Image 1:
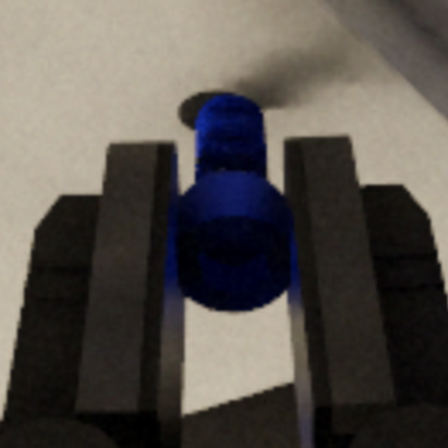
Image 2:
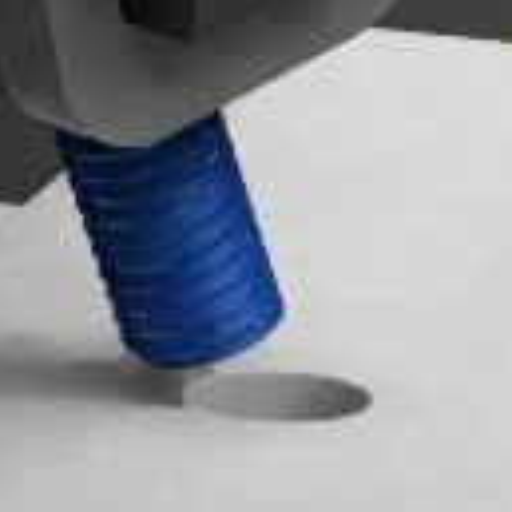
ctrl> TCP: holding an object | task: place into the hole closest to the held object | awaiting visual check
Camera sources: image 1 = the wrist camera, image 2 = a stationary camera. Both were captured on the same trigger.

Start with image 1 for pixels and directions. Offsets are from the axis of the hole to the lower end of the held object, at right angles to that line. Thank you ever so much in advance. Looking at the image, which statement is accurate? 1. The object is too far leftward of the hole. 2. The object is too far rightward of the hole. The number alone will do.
2
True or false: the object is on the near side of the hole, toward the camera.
True
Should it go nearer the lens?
No
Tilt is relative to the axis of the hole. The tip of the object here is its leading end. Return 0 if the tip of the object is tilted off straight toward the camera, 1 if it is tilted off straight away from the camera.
1
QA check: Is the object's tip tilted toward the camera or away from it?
The tip is tilted 23.1° away from the camera.
